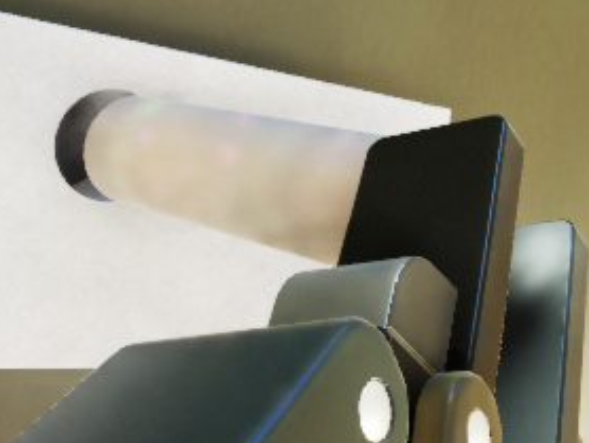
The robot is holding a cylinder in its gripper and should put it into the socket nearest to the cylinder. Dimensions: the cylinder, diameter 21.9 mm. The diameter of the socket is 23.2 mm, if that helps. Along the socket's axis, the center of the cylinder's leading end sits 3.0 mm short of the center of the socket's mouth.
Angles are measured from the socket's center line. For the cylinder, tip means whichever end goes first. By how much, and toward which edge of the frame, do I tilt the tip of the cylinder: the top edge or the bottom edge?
3.9° toward the bottom edge
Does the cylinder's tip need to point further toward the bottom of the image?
Yes
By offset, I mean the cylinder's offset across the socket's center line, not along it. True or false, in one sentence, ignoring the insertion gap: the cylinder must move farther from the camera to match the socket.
False, it must not move farther from the camera.
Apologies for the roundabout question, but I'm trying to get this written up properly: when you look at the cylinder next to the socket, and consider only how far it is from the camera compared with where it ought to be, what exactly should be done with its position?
Move it closer to the camera
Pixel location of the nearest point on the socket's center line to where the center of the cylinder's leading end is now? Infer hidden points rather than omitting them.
x=117, y=145
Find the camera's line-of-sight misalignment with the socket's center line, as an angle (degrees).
21.4°
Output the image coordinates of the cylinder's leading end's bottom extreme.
x=124, y=202
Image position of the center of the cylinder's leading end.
x=133, y=148
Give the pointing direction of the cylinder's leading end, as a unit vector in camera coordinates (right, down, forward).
[-0.75, -0.09, 0.66]
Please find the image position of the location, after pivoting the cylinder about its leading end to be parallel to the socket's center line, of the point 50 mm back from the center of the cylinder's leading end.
x=254, y=161
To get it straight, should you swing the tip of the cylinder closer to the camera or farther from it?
farther
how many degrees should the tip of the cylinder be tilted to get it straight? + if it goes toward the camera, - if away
-9.8°
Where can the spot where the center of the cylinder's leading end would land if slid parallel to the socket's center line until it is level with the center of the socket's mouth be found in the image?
x=127, y=148
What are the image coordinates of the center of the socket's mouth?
x=112, y=145
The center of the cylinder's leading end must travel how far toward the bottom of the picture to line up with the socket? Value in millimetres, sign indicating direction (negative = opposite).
-0.3
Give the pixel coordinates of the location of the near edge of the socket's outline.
x=54, y=139
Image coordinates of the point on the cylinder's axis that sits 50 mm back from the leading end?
x=293, y=185
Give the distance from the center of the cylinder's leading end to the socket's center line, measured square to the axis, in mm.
3.3 mm
